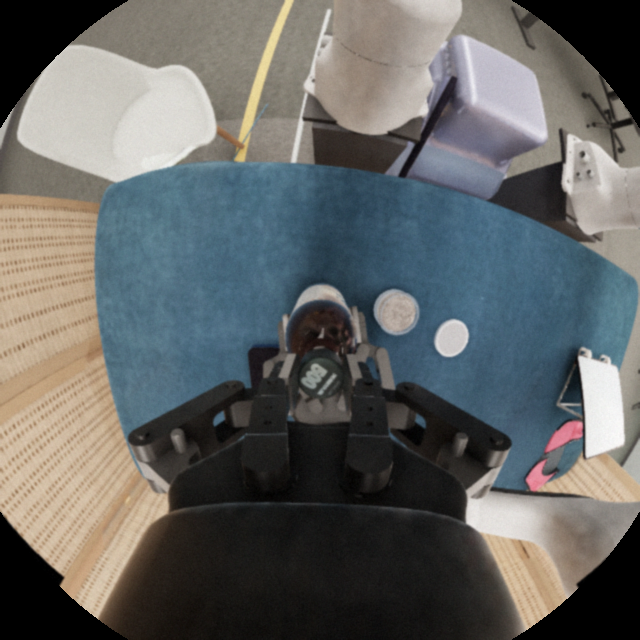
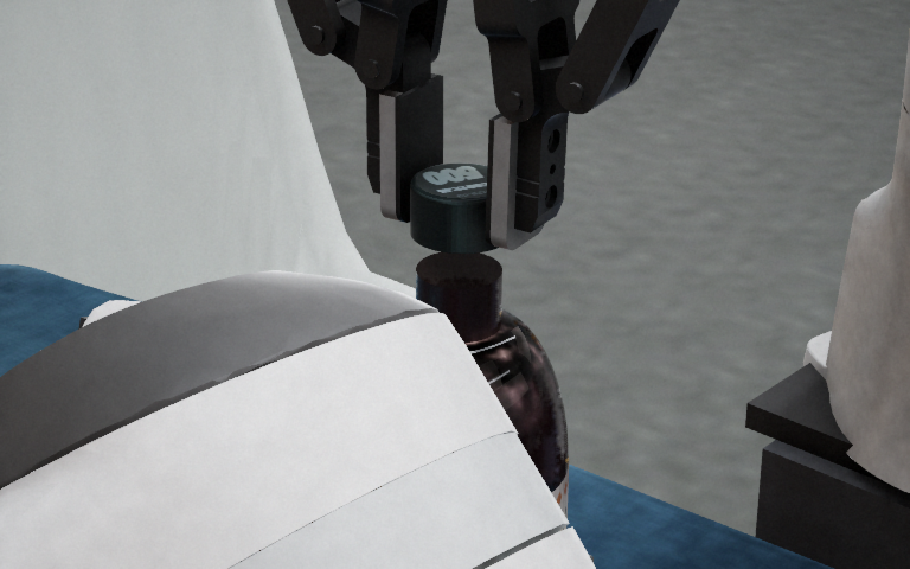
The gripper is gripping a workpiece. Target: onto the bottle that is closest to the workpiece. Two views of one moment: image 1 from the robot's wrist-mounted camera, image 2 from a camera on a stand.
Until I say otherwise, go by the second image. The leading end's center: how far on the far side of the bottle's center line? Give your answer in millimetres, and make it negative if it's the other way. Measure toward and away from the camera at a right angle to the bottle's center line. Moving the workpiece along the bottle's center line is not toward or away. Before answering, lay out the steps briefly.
The second image: leading end at [460, 233], bottle at [459, 269]
The first image: leading end at [321, 368], bottle at [321, 362]
Let g be the gap along the axis, d the offset away from the second image's camera, and s the offset to the right in the second image
s ≈ 0.4 mm
In the second image it looks 9.8 mm out along the axis: 0.9 g + 0.44 d = 9.8
In the first image it looks 3.8 mm out along the axis: 0.41 g - 0.78 d - 0.47 s = 3.8
Solving: g = 10.7 mm, d = 0.5 mm
Final answer: 0.5
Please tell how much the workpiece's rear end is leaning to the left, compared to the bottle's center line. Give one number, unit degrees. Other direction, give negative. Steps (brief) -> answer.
Leading end at [460, 233]
10 mm back along its center line: [461, 199]
If it were straight, that would be at [461, 200]
The difference has a component of 0.1 px to the right
At about 3.66 px/mm, that's 0.1 / 3.66 = 0.0 mm
Its rear end leans asin(0.0 / 10) = 0° that way
Final answer: 0
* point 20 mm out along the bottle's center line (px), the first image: [321, 376]
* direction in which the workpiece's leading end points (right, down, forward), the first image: [0.02, -0.23, 0.97]
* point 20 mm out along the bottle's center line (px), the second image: [460, 203]
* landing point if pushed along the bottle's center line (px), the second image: [460, 268]
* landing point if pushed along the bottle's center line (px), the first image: [321, 361]
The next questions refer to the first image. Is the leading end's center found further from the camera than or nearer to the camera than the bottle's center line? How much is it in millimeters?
nearer, 0.6 mm
